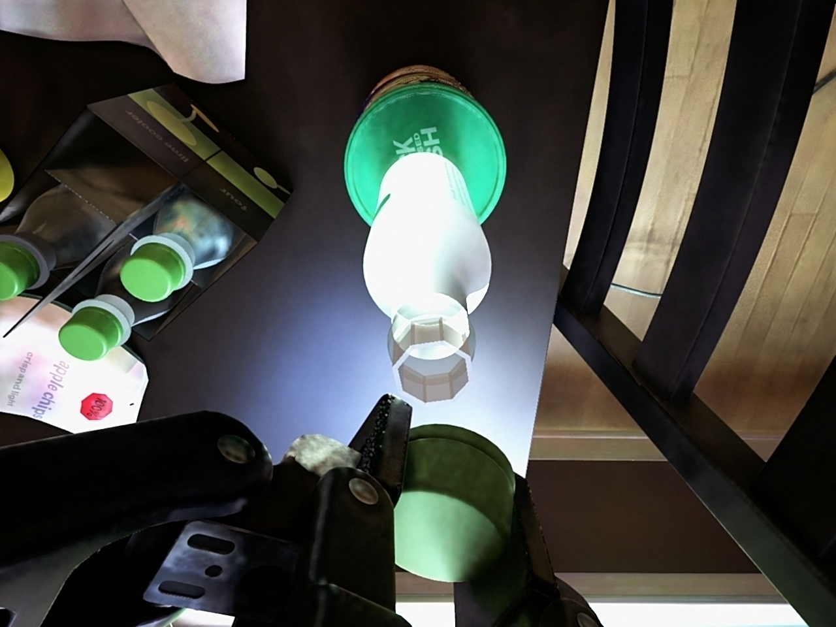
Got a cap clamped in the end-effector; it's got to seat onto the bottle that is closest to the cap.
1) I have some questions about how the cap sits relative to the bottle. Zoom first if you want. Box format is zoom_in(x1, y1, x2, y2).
zoom_in(290, 280, 620, 610)
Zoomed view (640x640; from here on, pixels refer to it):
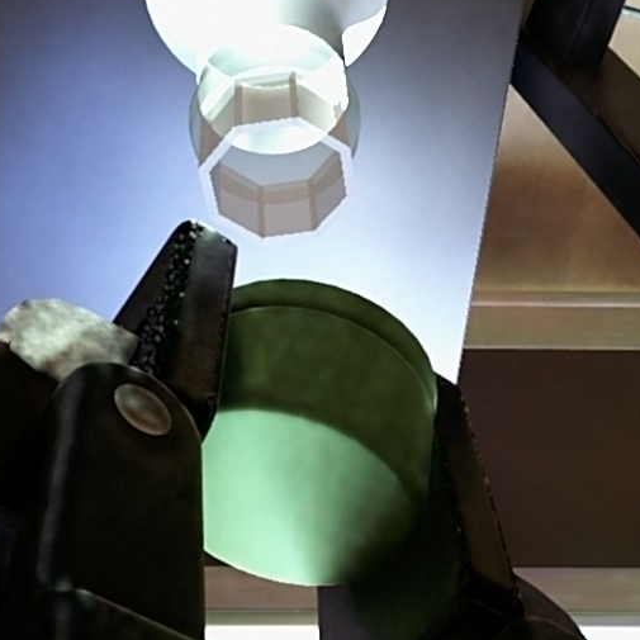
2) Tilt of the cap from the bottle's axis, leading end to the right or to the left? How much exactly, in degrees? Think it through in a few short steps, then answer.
Leading end at (308,373)
10 mm back along its center line: (291,449)
If it were straight, that would be at (314,450)
The difference has a component of 23.1 px to the left
At about 10.01 px/mm, that's 23.1 / 10.01 = 2.3 mm
Its back end leans asin(2.3 / 10) = 13° that way, so its leading end points to the right
=> 13° right
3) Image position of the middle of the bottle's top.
(278,184)
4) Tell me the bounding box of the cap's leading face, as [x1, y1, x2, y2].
[187, 277, 436, 459]
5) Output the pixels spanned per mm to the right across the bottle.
7.3
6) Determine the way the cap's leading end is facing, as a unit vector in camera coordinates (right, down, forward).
[0.22, -0.50, 0.84]
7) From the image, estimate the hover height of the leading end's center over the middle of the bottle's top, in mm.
33.4
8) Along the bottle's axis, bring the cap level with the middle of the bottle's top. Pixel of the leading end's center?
(293,186)
